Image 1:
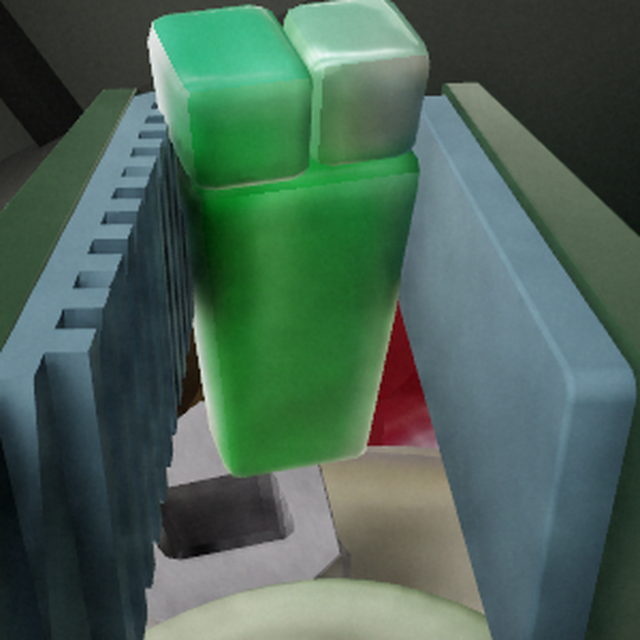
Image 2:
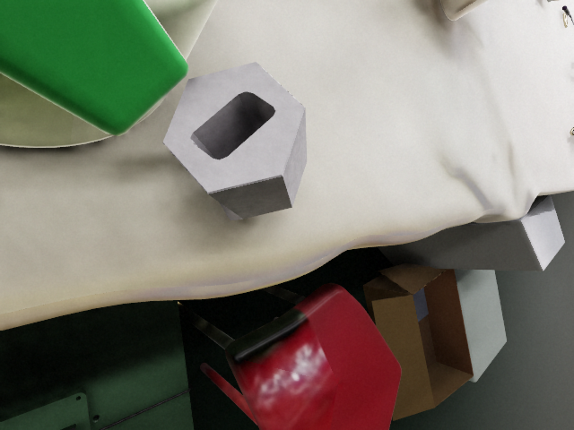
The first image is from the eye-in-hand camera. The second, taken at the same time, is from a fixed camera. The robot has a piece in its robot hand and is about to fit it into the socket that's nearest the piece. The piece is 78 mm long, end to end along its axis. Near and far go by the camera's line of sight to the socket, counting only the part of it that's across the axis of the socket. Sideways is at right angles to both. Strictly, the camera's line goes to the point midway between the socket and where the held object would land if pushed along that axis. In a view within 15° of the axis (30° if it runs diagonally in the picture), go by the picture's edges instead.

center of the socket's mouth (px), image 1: (218, 513)
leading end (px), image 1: (286, 442)
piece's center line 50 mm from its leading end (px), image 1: (298, 248)
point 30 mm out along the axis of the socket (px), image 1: (195, 446)
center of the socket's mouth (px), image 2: (232, 124)
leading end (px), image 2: (141, 94)
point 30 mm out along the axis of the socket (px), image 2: (191, 49)
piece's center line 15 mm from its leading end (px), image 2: (77, 38)
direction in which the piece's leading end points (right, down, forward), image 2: [0.15, 0.15, 0.98]
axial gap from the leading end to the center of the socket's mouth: 28.0 mm
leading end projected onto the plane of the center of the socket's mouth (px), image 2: (196, 150)
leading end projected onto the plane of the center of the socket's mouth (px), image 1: (294, 505)
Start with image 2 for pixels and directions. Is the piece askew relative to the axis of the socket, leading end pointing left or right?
right
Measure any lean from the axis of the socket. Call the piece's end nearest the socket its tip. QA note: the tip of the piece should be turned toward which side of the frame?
Left
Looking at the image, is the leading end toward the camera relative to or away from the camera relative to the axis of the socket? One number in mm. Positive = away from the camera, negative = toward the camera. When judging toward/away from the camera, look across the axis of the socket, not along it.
-0.1
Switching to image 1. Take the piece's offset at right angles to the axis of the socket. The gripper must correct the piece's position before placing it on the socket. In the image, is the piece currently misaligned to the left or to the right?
To the right
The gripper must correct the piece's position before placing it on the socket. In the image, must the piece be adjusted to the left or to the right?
To the left
